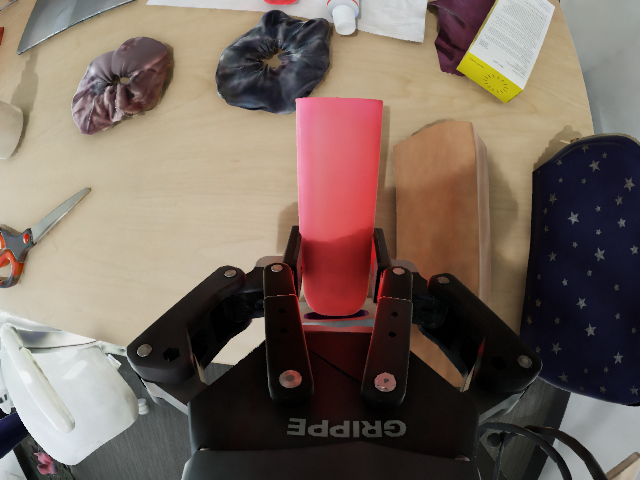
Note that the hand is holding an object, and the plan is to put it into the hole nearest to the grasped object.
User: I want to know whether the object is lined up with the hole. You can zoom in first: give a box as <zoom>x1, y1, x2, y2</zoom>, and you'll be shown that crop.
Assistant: <zoom>180, 90, 450, 360</zoom>
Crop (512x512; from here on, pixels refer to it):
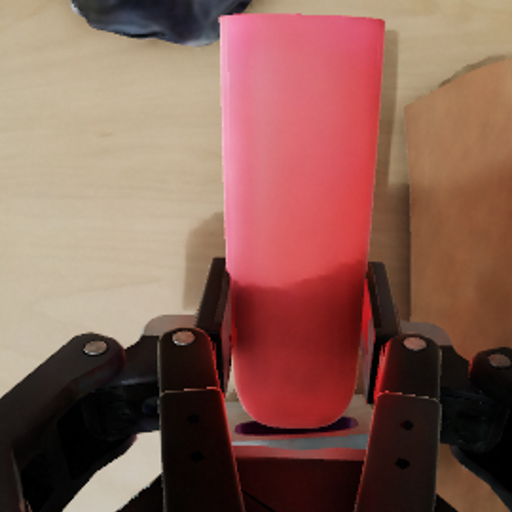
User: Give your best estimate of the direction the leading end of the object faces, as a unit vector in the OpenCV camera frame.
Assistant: [-0.01, 0.94, 0.34]
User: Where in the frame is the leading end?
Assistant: (295, 420)
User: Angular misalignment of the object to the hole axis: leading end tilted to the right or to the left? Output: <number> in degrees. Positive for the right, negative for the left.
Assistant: -4.1
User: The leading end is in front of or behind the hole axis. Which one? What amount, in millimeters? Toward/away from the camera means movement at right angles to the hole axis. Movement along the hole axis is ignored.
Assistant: Can't tell exactly from this view: probably between 14.0 mm in front and 4.0 mm in front. I'd look again from closer, or from another side.
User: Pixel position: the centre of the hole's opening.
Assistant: (296, 425)
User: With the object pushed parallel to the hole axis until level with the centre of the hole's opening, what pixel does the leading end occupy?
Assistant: (295, 431)
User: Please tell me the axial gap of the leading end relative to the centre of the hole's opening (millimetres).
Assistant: 3.6 mm
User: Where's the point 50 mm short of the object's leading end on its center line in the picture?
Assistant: (300, 264)
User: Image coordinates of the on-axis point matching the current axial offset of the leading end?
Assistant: (295, 414)
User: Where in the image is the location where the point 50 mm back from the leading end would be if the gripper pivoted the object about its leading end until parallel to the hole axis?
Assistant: (286, 256)
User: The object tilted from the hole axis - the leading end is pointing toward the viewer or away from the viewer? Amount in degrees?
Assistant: away, 18.6°
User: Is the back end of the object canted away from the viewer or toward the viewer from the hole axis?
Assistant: toward
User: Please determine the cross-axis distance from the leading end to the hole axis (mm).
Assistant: 6.5 mm
